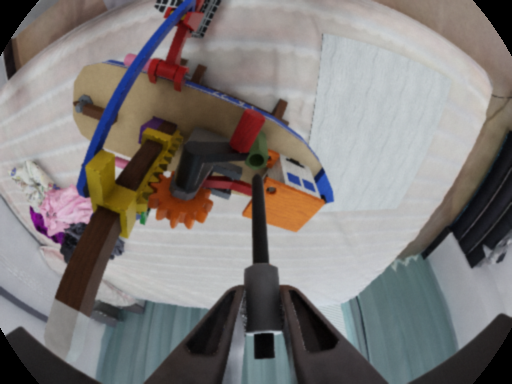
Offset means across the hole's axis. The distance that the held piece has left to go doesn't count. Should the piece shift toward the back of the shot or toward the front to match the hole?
Toward the back
